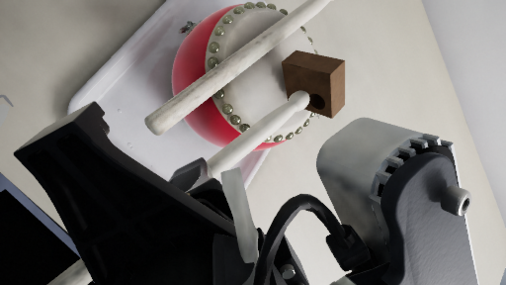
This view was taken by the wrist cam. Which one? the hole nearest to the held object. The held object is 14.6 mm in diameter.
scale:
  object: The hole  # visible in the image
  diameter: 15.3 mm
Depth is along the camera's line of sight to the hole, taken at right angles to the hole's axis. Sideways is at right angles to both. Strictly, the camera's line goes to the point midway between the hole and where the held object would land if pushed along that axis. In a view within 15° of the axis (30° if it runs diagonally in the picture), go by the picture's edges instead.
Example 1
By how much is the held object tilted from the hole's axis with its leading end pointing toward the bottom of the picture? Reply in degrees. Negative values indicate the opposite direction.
5
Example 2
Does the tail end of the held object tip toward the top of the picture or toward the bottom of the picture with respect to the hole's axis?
Up
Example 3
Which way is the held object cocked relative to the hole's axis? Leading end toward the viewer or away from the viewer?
Toward
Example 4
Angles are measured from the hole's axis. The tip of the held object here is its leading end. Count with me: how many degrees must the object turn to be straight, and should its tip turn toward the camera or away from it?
6 degrees, away from the camera.
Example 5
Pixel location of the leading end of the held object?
[307, 94]
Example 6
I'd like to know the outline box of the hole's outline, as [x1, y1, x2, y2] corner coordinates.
[308, 93, 325, 109]
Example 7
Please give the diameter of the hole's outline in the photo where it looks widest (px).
19
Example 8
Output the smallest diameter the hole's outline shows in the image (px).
13
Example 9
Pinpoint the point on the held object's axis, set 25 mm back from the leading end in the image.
[285, 111]
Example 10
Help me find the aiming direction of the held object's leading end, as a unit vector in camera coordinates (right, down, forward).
[0.74, -0.59, 0.33]
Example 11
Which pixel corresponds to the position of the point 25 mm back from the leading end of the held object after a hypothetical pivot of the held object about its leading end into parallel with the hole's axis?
[288, 112]
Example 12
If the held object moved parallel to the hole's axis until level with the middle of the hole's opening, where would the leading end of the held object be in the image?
[308, 92]
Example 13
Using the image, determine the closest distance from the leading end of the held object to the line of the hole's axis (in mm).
9.7
